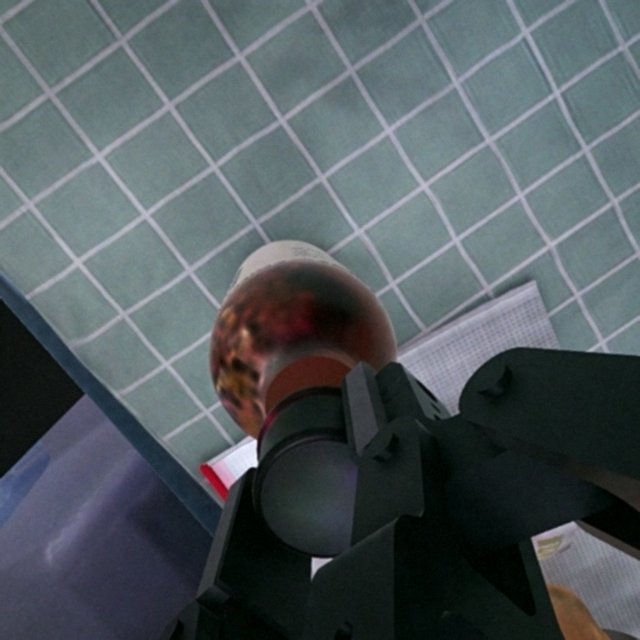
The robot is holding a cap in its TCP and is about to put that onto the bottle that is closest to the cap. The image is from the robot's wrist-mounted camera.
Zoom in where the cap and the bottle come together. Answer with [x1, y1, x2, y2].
[180, 250, 450, 520]
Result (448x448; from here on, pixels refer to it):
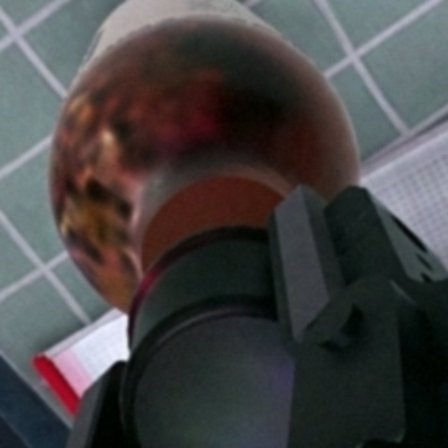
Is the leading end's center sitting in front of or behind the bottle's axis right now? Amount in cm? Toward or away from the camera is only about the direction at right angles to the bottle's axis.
behind, 0.8 cm
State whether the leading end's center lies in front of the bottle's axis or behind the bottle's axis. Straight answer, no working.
behind
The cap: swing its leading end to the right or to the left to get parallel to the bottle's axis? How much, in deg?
left, 7°
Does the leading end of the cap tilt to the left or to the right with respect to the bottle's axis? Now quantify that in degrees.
right, 7°
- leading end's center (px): x=241, y=329
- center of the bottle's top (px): x=226, y=257
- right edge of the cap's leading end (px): x=352, y=307
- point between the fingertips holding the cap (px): x=243, y=349
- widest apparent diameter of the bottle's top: 170 px
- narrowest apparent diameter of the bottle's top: 156 px
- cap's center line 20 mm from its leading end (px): x=240, y=409
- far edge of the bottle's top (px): x=244, y=333
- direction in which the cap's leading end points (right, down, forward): [0.01, -0.24, 0.97]
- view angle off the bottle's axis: 23°
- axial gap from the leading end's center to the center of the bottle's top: 0.8 cm
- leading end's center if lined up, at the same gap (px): x=231, y=278
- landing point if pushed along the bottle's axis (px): x=235, y=306
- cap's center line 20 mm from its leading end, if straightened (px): x=259, y=406
